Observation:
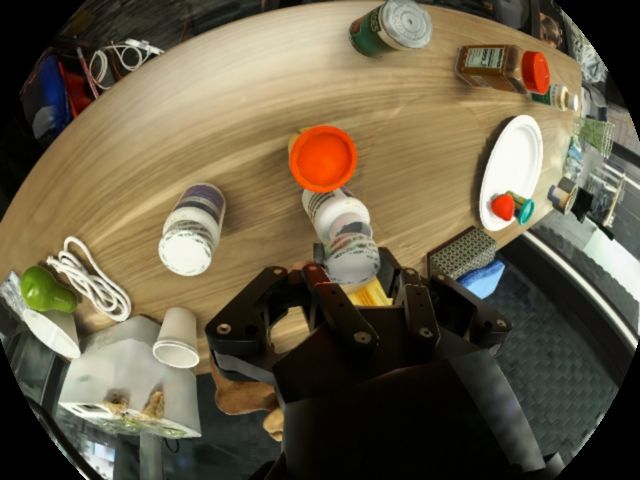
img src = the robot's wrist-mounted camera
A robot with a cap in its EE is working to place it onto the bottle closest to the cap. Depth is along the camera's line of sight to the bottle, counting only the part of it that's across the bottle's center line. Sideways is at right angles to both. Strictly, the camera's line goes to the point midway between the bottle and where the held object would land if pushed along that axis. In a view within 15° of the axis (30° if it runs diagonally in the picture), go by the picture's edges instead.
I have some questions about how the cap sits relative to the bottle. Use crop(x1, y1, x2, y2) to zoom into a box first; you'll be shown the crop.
crop(290, 190, 390, 290)
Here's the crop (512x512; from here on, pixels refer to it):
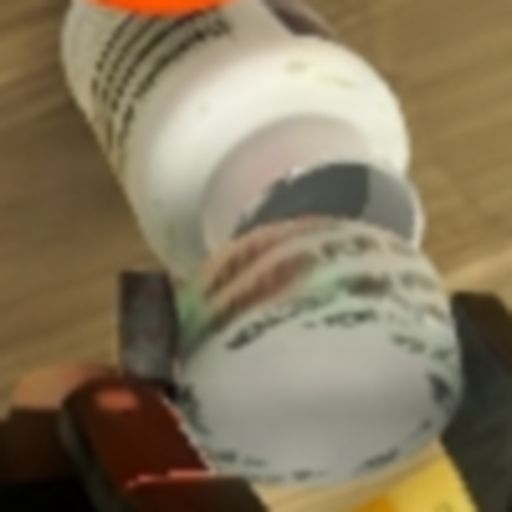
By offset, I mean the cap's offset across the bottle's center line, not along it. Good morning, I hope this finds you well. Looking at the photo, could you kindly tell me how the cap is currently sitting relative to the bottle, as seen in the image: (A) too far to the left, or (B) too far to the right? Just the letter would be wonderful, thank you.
A
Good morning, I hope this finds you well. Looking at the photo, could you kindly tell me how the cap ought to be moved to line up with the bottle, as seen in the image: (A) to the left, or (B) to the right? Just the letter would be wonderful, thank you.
B
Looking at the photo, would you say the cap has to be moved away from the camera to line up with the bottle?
No
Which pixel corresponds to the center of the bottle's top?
(327, 248)
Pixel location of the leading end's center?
(309, 314)
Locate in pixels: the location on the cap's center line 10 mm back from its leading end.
(316, 366)
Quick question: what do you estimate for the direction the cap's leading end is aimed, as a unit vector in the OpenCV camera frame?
[0.00, -0.67, 0.74]
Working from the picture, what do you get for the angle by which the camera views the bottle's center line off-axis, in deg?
41
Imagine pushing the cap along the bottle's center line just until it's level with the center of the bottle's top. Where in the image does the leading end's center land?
(292, 286)
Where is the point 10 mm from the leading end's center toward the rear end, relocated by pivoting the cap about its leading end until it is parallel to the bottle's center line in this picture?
(336, 356)
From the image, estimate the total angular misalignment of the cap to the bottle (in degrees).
17
